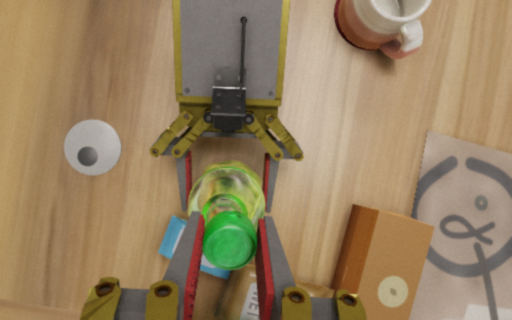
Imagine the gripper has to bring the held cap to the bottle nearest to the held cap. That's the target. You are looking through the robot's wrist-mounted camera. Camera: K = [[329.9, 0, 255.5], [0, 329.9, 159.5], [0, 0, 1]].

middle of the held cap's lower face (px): (230, 231)
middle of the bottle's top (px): (223, 220)
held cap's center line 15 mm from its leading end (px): (229, 246)
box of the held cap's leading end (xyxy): [205, 210, 254, 252]
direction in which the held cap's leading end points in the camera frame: [-0.06, -0.34, 0.94]
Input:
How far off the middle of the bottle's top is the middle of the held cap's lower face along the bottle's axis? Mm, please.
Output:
Hard to tell when looking along the axis: about 12 to 35 mm. A side view would help.
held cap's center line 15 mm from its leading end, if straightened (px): (229, 238)
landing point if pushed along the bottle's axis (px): (231, 221)
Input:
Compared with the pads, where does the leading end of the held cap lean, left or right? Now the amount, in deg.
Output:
0°
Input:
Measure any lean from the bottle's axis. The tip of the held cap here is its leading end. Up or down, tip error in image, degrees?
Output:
Up 18°
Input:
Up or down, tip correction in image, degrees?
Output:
Down 18°
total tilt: 18°
